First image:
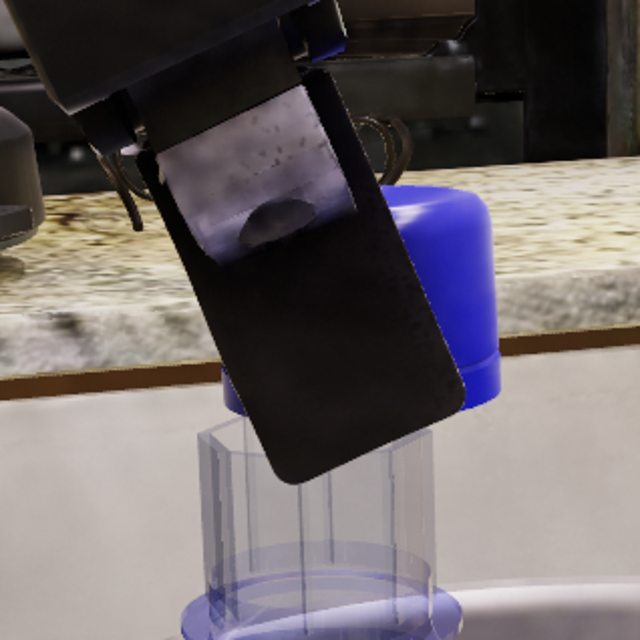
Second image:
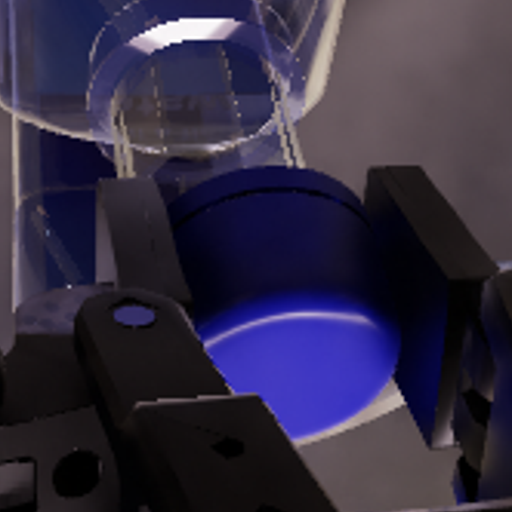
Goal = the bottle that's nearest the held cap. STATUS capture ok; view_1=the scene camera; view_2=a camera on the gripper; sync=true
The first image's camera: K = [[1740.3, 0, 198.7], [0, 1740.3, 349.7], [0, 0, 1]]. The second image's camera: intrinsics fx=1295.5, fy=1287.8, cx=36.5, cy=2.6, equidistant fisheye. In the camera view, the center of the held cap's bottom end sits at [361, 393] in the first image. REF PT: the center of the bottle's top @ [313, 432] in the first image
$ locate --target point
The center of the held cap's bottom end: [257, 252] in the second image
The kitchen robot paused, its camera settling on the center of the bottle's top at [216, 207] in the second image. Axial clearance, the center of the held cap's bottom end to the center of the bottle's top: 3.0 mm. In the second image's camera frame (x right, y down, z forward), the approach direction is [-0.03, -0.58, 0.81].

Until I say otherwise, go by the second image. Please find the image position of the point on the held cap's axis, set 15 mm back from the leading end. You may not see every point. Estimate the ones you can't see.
[274, 335]
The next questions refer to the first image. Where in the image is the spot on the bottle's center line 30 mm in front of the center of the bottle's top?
[303, 162]
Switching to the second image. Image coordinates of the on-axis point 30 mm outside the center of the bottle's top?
[249, 385]
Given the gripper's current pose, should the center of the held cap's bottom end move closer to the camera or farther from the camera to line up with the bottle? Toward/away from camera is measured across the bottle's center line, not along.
Closer
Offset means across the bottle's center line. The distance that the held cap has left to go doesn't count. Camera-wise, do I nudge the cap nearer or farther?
nearer
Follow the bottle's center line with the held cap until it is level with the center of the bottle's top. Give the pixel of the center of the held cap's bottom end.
[253, 236]
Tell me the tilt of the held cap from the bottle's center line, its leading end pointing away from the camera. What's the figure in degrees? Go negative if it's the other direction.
1
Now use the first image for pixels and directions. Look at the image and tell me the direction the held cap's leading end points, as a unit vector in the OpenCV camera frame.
[0.07, 0.98, 0.18]
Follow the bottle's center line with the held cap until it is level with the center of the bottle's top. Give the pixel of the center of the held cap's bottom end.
[362, 418]
